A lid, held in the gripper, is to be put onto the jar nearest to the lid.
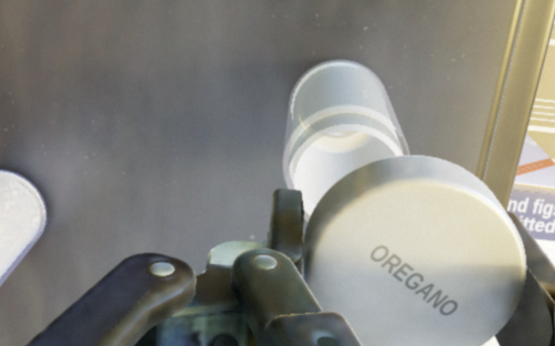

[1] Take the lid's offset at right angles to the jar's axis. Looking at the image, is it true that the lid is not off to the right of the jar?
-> No

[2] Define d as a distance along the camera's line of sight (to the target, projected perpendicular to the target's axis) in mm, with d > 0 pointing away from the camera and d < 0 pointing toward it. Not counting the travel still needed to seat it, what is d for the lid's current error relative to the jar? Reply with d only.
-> -11.2

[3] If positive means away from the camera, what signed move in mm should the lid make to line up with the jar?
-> +11.2 mm
